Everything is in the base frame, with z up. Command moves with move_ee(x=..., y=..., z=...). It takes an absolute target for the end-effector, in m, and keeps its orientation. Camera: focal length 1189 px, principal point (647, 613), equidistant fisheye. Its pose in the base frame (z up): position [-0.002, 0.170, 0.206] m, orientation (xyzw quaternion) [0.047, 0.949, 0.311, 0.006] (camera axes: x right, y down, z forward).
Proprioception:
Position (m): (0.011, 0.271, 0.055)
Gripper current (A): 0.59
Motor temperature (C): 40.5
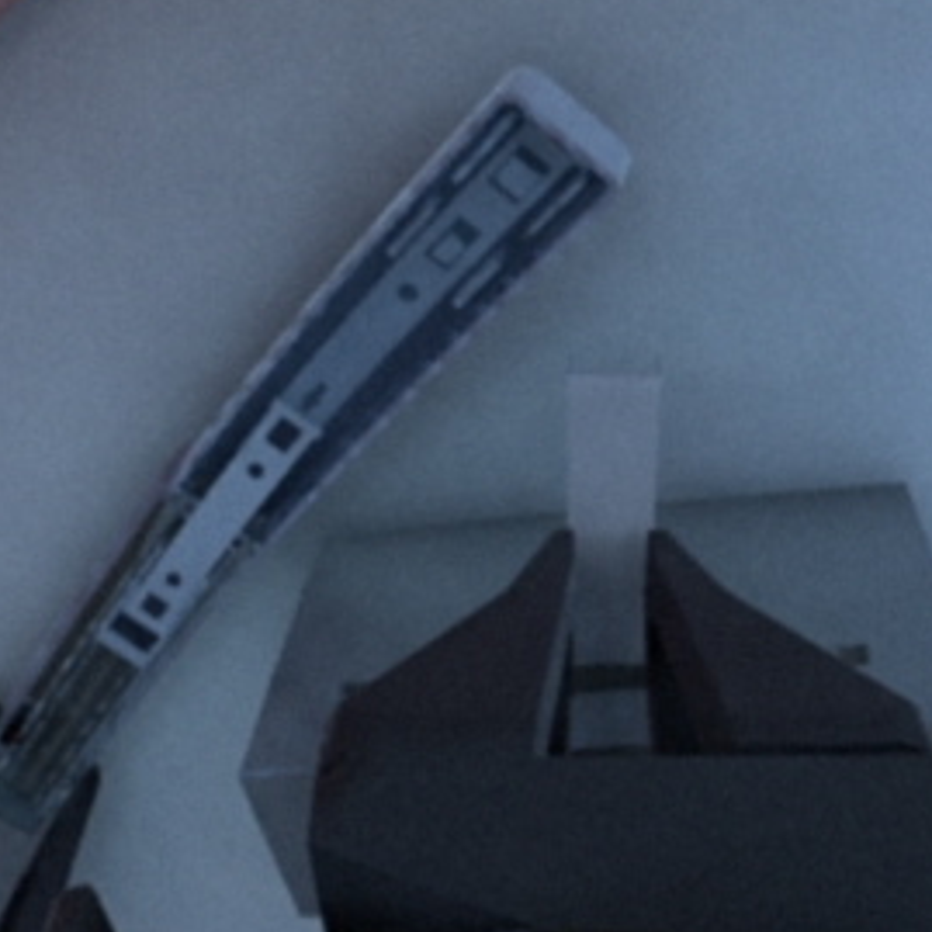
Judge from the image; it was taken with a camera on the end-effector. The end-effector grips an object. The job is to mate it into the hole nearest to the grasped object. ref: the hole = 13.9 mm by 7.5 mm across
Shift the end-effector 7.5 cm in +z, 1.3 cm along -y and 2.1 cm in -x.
move_ee(x=-0.010, y=0.258, z=0.130)

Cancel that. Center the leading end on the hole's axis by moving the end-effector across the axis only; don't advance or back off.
move_ee(x=0.011, y=0.271, z=0.057)
